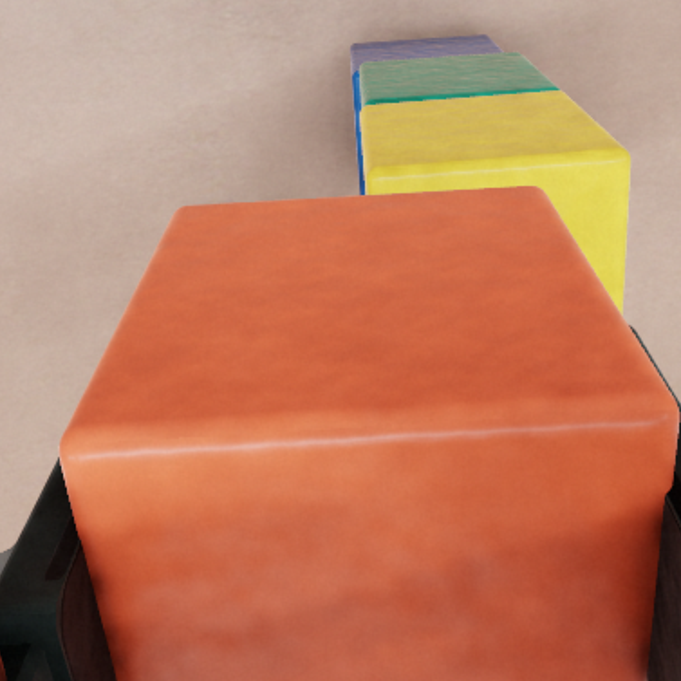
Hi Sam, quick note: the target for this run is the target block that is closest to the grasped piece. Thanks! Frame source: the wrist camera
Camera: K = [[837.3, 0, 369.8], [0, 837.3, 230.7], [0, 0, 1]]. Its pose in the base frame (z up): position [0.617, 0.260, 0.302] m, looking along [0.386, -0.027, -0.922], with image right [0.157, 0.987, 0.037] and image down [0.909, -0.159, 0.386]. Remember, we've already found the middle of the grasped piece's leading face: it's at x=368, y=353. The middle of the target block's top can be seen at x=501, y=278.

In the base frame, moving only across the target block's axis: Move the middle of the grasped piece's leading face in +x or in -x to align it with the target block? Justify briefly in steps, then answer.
Move right ≈ 24.7 mm, along [-0.10, 1.00, 0.00]
Move away from the camera ≈ 15.6 mm, along [1.00, 0.10, 0.00]
x: 24.7 × -0.1 + 15.6 × 1.0 = 13.1 mm
Answer: +x
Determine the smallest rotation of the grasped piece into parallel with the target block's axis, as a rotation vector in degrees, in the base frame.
[-1, -1, 0]
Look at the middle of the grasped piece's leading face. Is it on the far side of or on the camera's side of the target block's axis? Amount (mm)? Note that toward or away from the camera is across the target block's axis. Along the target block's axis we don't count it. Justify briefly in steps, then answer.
Leading end at x=368, y=353, target block at x=501, y=278
Gap along the axis ≈ 42.5 mm
Pushed straight on, it lands at x=361, y=238
Its miss has a component of 72.4 px towards the camera
Scale that way ≈ 4.63 px/mm
Offset = 72.4 / 4.63 = 15.6 mm
Answer: Camera's side, 15.6 mm
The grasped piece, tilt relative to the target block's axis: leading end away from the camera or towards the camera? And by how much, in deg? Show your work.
If it were straight, the grasped piece would be seen about 31° from end-on
It's seen about 32° from end-on
Its tail end leans 32 - 31 = 1° away from the camera, so its leading end points towards the camera
Answer: Towards, 1 degree
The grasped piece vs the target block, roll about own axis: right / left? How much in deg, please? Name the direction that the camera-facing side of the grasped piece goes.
Right, 1 degree
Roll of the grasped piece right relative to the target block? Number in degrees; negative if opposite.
1
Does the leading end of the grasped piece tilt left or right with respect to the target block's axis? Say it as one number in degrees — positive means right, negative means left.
1
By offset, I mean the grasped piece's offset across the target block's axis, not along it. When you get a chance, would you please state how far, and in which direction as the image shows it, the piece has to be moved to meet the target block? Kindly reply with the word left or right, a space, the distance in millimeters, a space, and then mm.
right 24.7 mm
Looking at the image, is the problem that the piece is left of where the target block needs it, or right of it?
It's left of it.
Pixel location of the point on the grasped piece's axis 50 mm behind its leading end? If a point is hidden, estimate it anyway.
x=382, y=643
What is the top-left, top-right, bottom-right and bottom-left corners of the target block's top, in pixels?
x=367, y=172, x=633, y=152, x=621, y=371, x=383, y=390
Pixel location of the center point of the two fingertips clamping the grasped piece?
x=371, y=398
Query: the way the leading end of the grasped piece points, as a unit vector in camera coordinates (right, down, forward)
[-0.03, -0.40, 0.92]
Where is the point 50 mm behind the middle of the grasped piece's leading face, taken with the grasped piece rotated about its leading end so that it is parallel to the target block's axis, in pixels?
x=388, y=639
